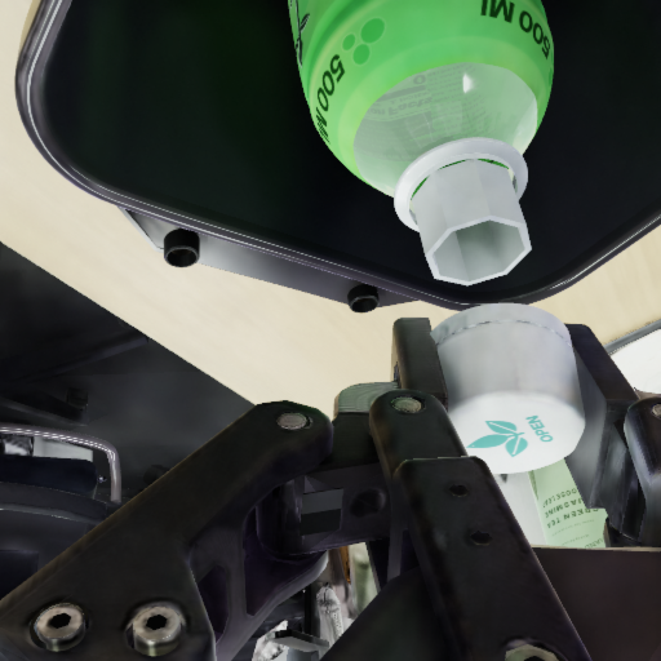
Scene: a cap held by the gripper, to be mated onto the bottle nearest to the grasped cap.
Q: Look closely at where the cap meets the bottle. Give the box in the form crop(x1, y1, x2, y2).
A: crop(311, 130, 661, 480)
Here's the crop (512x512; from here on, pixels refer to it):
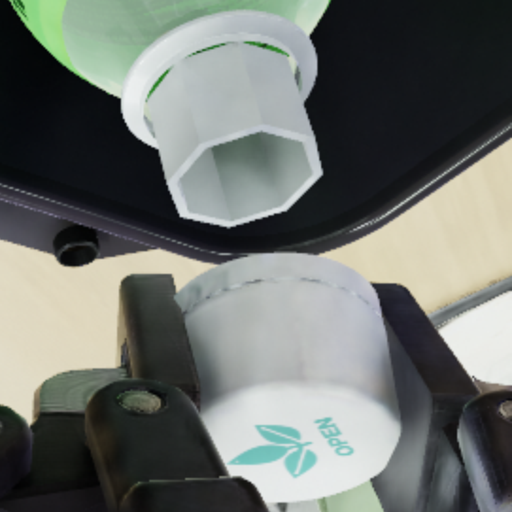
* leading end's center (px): [268, 320]
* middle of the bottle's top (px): [245, 178]
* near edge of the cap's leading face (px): [250, 253]
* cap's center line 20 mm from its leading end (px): [284, 444]
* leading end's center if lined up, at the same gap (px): [288, 327]
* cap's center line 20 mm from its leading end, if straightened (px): [305, 450]
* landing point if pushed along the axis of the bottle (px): [226, 169]

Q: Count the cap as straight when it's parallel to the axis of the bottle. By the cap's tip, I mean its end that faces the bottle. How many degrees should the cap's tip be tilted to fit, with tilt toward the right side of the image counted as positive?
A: -7°

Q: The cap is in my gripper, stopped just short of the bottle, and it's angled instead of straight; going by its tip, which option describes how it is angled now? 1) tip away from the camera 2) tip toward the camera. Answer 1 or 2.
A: 1

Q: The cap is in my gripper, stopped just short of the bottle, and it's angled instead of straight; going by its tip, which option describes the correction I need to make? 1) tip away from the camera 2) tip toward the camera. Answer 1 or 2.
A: 2

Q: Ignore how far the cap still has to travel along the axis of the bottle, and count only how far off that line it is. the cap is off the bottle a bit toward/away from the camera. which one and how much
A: toward, 4 mm

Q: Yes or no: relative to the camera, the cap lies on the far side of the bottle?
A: No
